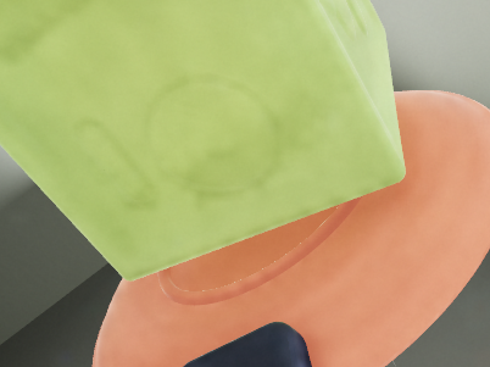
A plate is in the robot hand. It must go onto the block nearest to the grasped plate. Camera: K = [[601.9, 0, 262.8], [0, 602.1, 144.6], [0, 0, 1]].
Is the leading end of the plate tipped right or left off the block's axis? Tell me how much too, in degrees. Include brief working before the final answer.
Leading end at [259, 201]
10 mm back along its center line: [284, 235]
If it were straight, that would be at [282, 233]
The difference has a component of 0.7 px right
At about 4.66 px/mm, that's 0.7 / 4.66 = 0.2 mm
Its rear end leans asin(0.2 / 10) = 1° that way, so its leading end points left
Answer: 1° left

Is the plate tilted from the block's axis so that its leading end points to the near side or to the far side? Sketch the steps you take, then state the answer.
Leading end at [259, 201]
10 mm back along its center line: [284, 235]
If it were straight, that would be at [282, 233]
The difference has a component of 3.1 px to the near side
At about 2.66 px/mm, that's 3.1 / 2.66 = 1.2 mm
Its rear end leans asin(1.2 / 10) = 7° that way, so its leading end points to the far side
Answer: Far side

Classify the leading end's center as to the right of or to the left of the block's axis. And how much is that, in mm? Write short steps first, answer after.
Leading end at [259, 201], block at [270, 147]
Gap along the axis ≈ 9.9 mm
Pushed straight on, it lands at [234, 166]
Its miss has a component of 40.1 px left
Scale that way ≈ 5.01 px/mm
Offset = 40.1 / 5.01 = 8.0 mm
Answer: 8.0 mm left
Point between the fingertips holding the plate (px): [251, 356]
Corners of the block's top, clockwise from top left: [187, 126], [387, 34], [412, 183], [125, 287]
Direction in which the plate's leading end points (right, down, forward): [-0.54, -0.77, -0.34]
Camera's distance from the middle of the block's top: 11.9 cm
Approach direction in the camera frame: [-0.50, -0.74, -0.44]
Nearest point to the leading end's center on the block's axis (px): [293, 183]
